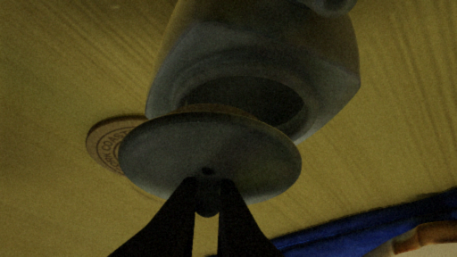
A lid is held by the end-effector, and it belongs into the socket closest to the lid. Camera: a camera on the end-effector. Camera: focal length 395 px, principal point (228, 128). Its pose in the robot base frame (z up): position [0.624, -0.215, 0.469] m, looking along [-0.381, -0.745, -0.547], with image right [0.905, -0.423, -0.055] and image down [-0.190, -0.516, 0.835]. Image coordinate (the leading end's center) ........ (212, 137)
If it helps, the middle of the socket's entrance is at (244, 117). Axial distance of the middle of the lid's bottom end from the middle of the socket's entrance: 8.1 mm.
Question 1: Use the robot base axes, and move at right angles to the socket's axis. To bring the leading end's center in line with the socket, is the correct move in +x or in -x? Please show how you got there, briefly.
Move right ≈ 10.2 mm, along [0.89, -0.46, 0.00]
Move away from the camera ≈ -0.7 mm, along [-0.46, -0.89, 0.00]
x: 10.2 × 0.89 + -0.7 × -0.46 = 9.4 mm
Answer: +x
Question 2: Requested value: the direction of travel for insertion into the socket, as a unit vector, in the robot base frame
[0.00, 0.00, -1.00]
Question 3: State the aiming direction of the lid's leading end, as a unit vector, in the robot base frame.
[-0.02, -0.01, -1.00]
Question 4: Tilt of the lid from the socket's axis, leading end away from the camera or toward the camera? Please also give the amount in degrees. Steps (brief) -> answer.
If it were straight, the lid would be seen about 58° from end-on
It's seen about 57° from end-on
Its back end leans 58 - 57 = 1° toward the camera, so its leading end points away from the camera
Answer: Away, 1°
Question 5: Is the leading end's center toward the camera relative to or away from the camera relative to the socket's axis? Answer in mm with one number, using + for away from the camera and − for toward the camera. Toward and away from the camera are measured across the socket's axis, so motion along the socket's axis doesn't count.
0.7
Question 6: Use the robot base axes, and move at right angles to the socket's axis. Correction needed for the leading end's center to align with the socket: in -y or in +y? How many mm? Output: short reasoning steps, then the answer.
Move right ≈ 10.2 mm, along [0.89, -0.46, 0.00]
Move away from the camera ≈ -0.7 mm, along [-0.46, -0.89, 0.00]
y: 10.2 × -0.46 + -0.7 × -0.89 = -4.1 mm
Answer: -y, 4.1 mm
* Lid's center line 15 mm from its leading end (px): (209, 179)
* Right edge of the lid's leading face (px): (268, 140)
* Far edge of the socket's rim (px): (240, 148)
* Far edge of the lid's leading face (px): (212, 164)
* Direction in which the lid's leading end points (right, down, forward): [0.04, -0.83, 0.56]
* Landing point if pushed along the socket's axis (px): (214, 116)
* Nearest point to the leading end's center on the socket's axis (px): (243, 138)
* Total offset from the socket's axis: 10.2 mm
